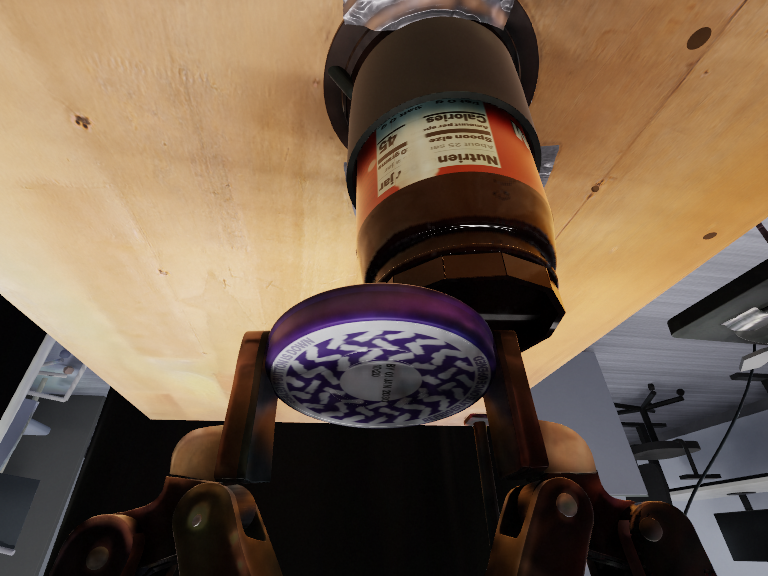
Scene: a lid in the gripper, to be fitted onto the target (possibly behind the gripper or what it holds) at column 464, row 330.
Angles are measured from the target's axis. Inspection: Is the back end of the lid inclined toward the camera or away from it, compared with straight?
The back end is inclined 8° toward the camera.

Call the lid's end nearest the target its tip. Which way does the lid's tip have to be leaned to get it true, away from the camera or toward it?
Toward

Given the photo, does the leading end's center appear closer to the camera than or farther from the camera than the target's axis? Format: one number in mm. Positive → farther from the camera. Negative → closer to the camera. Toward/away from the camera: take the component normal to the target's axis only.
-4

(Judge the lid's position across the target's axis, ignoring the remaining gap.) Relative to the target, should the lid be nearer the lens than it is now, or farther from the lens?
Farther

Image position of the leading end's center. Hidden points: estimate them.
[380, 356]

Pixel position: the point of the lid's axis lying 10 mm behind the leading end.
[381, 386]

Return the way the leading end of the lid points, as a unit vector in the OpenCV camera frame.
[-0.01, -0.75, 0.66]

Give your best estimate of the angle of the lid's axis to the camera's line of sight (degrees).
58°

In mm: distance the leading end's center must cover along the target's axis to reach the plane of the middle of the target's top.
9 mm

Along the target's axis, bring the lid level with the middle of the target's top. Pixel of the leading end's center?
[380, 330]

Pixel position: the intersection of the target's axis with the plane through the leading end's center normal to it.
[468, 355]

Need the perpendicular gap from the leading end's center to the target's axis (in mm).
27 mm
